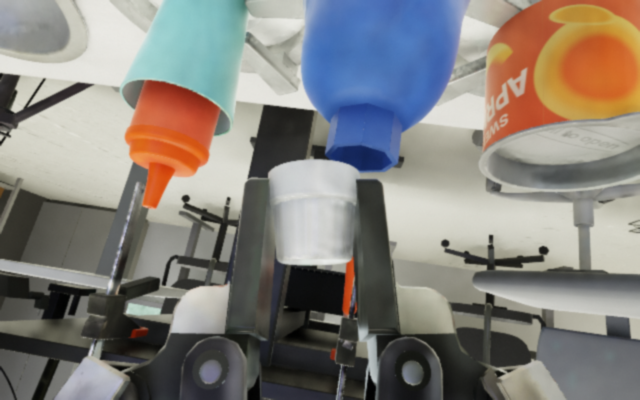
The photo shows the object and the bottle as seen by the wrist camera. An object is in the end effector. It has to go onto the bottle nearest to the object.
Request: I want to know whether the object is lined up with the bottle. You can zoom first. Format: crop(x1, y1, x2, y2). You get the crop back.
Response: crop(160, 60, 430, 330)
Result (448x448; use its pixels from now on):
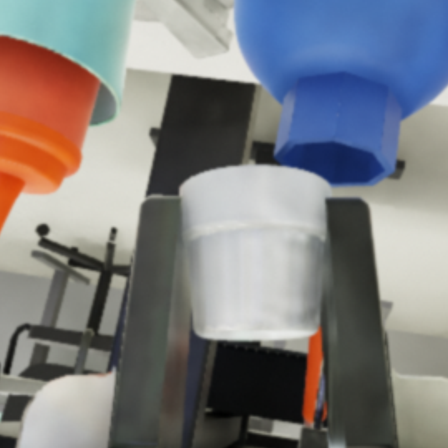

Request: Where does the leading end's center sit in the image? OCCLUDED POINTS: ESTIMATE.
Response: (255, 190)

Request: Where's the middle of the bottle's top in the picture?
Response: (333, 164)

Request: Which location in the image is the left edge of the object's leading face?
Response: (179, 191)

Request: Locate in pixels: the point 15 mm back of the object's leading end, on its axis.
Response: (255, 281)

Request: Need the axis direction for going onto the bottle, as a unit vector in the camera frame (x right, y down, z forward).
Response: [0.16, -0.95, 0.28]

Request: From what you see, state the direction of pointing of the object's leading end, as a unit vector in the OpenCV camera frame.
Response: [-0.01, -0.96, 0.26]

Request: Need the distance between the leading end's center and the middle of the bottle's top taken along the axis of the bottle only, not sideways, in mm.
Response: 5.8

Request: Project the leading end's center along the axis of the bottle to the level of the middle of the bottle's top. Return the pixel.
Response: (261, 158)

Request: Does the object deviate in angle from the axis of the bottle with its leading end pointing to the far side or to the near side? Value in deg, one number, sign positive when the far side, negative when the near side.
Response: -1

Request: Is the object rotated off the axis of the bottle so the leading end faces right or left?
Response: Left

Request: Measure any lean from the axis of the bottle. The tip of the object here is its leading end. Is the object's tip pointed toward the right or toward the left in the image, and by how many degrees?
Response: Toward the left, 10°

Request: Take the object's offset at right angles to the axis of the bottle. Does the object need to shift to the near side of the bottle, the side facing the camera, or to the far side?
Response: near
